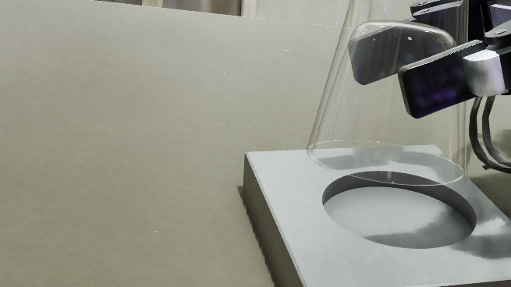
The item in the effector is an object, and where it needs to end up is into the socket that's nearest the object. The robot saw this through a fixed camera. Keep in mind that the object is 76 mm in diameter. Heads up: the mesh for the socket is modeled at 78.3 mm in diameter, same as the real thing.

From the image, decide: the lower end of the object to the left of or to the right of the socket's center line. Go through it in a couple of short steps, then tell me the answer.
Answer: Bottom at (384, 160), socket at (398, 206)
Gap along the axis ≈ 29.1 mm
Pushed straight in, it lands at (376, 213)
Its miss has a component of 20.2 px to the left
Scale that way ≈ 2.01 px/mm
Offset = 20.2 / 2.01 = 10.0 mm
Final answer: left
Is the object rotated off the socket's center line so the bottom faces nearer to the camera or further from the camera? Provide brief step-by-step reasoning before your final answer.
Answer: If it were straight, the object would be seen about 65° from end-on
It's seen about 76° from end-on
Its upper end leans 76 - 65 = 11° further from the camera, so its bottom points nearer to the camera
Final answer: nearer
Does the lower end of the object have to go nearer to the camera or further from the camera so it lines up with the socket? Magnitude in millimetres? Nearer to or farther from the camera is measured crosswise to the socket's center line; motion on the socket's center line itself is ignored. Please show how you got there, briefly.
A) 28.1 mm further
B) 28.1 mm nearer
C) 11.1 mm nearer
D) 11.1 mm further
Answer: Bottom at (384, 160), socket at (398, 206)
Gap along the axis ≈ 29.1 mm
Pushed straight in, it lands at (376, 213)
Its miss has a component of 10.7 px nearer to the camera
Scale that way ≈ 0.96 px/mm
Offset = 10.7 / 0.96 = 11.1 mm
Final answer: D
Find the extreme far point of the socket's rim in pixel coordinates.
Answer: (403, 172)
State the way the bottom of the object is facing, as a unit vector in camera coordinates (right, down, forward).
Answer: [-0.11, 0.95, 0.28]
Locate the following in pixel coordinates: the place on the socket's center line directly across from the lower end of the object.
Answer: (407, 154)
